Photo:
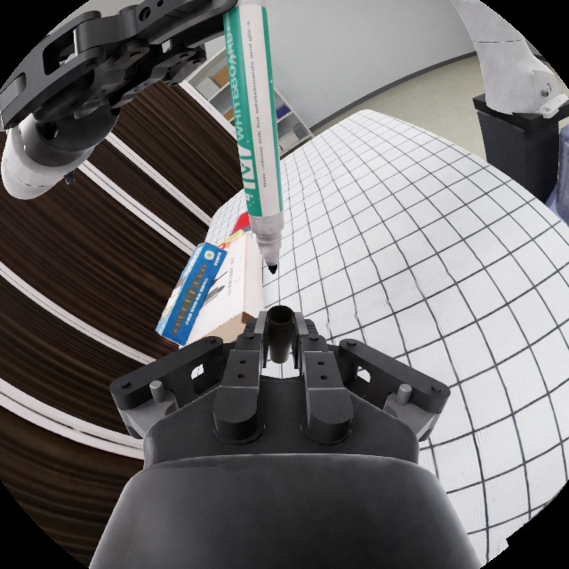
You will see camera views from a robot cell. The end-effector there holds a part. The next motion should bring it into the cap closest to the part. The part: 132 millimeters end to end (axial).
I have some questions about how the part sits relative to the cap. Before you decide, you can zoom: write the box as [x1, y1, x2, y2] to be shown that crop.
[200, 200, 360, 360]
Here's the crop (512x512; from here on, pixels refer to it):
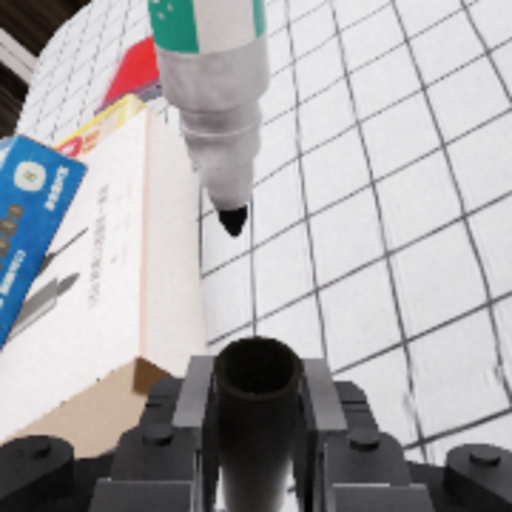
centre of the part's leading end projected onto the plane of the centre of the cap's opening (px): (234, 334)
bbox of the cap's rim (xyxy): [221, 339, 294, 394]
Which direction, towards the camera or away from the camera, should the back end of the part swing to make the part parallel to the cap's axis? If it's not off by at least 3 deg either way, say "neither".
neither
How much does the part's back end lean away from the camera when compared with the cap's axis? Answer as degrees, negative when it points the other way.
-1.4
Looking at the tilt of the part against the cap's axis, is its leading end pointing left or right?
right
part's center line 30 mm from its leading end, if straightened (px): (237, 70)
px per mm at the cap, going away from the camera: 4.1
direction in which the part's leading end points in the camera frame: [0.07, 0.75, 0.66]
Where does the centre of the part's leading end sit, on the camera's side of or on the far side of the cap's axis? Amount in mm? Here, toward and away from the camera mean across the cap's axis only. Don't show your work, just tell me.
far side, 7.9 mm
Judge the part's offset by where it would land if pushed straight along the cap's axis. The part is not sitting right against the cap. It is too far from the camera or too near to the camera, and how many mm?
Too far from the camera, by 7.9 mm.
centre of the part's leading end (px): (235, 236)
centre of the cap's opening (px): (258, 366)
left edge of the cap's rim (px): (221, 365)
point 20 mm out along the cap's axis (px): (261, 281)
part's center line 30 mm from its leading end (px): (215, 73)
